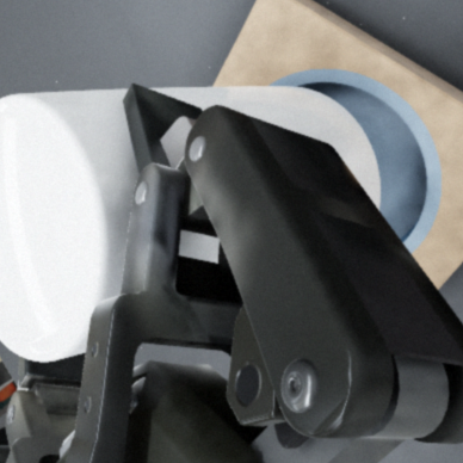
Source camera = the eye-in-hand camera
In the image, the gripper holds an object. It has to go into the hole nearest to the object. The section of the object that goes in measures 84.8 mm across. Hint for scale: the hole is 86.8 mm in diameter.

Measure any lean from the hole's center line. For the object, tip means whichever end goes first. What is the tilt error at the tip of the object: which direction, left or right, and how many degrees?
Right, 14°

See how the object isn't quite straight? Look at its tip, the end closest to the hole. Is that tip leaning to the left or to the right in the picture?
Right

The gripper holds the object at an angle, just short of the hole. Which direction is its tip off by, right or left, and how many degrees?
Right, 14 degrees

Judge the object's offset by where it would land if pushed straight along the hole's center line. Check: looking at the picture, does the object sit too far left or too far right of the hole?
Too far left

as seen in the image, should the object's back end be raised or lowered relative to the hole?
it should be lowered.

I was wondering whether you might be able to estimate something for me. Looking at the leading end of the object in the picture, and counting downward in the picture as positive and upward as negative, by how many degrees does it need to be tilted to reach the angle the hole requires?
-9°
